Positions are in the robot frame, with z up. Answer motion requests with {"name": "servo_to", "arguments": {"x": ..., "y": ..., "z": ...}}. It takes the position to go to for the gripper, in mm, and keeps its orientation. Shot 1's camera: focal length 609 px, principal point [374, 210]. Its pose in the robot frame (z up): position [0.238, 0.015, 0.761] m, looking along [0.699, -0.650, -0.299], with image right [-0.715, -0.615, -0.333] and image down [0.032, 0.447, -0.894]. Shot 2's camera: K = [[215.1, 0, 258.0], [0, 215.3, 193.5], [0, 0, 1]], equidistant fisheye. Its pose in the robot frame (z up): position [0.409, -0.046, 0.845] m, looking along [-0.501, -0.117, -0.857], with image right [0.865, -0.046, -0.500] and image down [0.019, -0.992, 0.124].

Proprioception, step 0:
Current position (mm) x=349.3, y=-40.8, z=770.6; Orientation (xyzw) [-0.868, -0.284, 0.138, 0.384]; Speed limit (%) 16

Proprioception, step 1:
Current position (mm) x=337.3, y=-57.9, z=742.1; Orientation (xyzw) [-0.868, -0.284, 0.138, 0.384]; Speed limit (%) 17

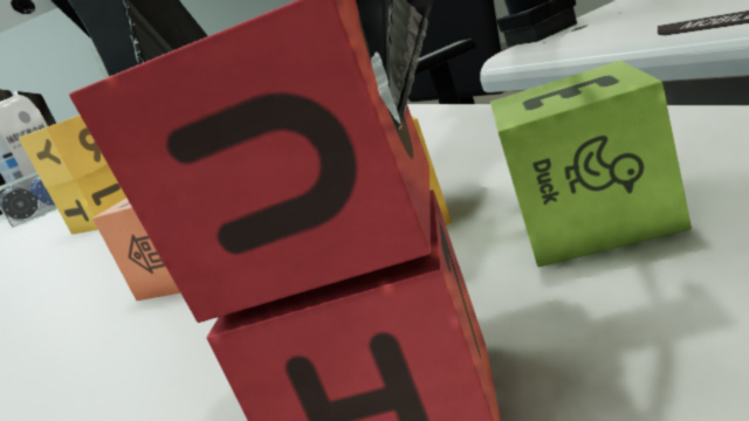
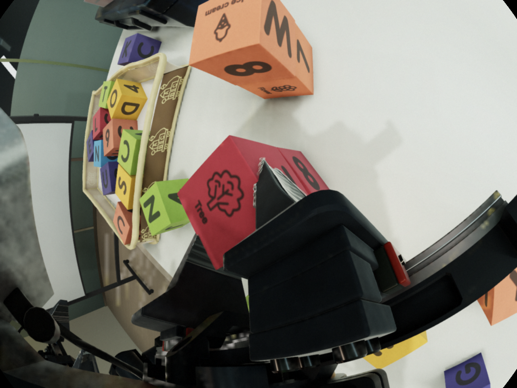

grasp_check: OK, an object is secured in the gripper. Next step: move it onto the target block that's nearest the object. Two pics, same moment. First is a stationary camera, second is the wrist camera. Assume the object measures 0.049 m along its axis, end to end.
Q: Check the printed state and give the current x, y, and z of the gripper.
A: x=337.3, y=-57.9, z=742.1
